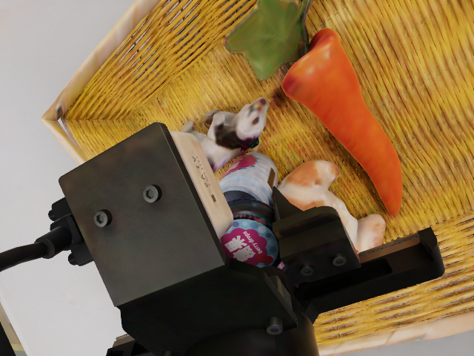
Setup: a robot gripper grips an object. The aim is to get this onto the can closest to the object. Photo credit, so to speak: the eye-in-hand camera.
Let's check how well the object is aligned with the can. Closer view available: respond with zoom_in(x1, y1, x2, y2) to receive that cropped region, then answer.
zoom_in(190, 190, 320, 320)
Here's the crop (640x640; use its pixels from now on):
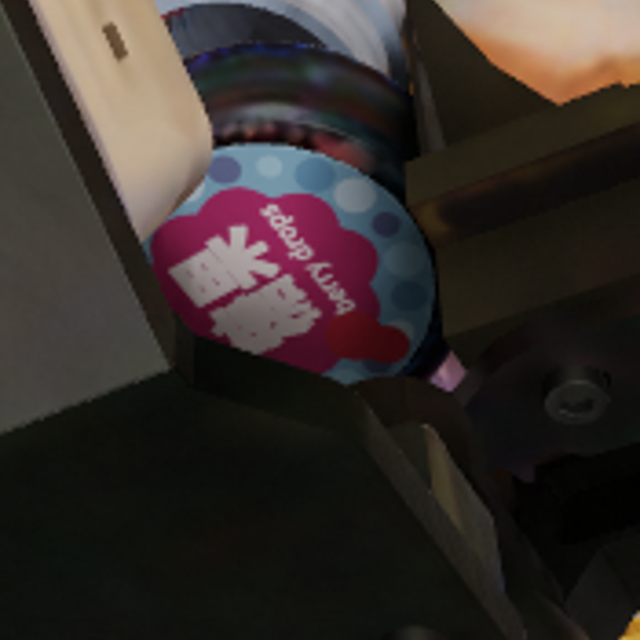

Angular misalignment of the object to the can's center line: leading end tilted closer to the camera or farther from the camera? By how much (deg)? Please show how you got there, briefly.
If it were straight, the object would be seen about 33° from end-on
It's seen about 34° from end-on
Its tail end leans 34 - 33 = 1° farther from the camera, so its leading end points closer to the camera
=> closer, 1°

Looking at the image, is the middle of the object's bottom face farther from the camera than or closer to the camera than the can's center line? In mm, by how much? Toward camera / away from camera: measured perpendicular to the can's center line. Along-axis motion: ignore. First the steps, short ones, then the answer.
Leading end at (276, 206), can at (231, 125)
Gap along the axis ≈ 4.6 mm
Pushed straight on, it lands at (282, 188)
Its miss has a component of 40.8 px farther from the camera
Scale that way ≈ 6.43 px/mm
Offset = 40.8 / 6.43 = 6.3 mm
=> farther, 6.3 mm

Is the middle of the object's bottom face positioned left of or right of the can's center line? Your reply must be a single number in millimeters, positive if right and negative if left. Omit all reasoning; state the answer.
+9.2

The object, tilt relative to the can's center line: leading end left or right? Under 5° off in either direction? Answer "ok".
left

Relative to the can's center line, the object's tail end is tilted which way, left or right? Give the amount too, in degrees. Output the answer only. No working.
right, 6°
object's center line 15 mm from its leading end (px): (268, 276)
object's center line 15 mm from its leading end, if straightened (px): (255, 271)
